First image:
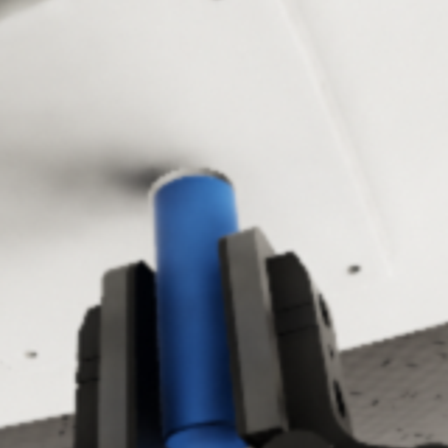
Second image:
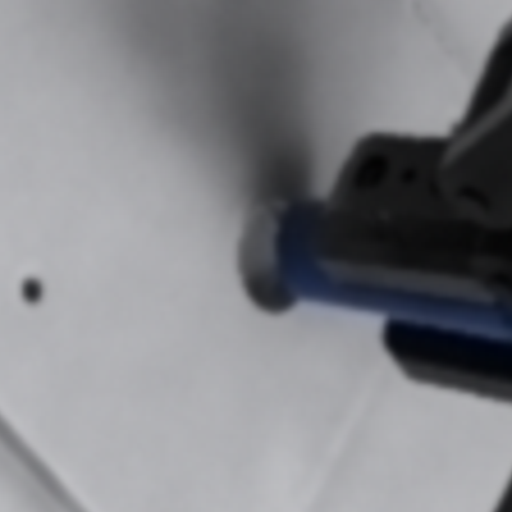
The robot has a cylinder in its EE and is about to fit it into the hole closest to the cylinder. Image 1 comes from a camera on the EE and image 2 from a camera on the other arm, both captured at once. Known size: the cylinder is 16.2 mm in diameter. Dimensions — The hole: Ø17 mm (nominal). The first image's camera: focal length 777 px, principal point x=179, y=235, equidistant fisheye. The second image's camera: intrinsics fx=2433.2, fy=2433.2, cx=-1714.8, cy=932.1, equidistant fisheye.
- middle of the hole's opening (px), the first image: x=191, y=196
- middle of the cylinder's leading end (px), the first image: x=194, y=199
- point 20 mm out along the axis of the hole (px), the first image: x=198, y=280
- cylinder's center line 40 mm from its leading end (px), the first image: x=209, y=390
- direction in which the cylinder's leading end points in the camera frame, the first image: [-0.05, -0.82, 0.57]
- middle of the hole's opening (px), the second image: x=275, y=256
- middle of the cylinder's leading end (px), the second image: x=307, y=248
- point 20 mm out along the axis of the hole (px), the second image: x=361, y=270
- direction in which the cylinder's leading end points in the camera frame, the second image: [0.03, -0.32, 0.95]
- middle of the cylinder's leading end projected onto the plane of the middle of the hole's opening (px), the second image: x=290, y=246
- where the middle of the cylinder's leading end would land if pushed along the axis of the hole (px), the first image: x=192, y=183
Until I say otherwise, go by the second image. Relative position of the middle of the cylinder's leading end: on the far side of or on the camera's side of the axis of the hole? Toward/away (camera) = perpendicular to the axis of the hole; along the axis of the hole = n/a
far side
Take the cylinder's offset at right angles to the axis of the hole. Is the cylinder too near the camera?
No
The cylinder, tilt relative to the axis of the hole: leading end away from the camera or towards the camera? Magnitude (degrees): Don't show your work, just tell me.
0°
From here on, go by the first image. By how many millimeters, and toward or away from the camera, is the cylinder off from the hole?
4 mm toward the camera.
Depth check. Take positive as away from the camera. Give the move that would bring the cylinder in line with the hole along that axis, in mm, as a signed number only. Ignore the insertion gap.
+4
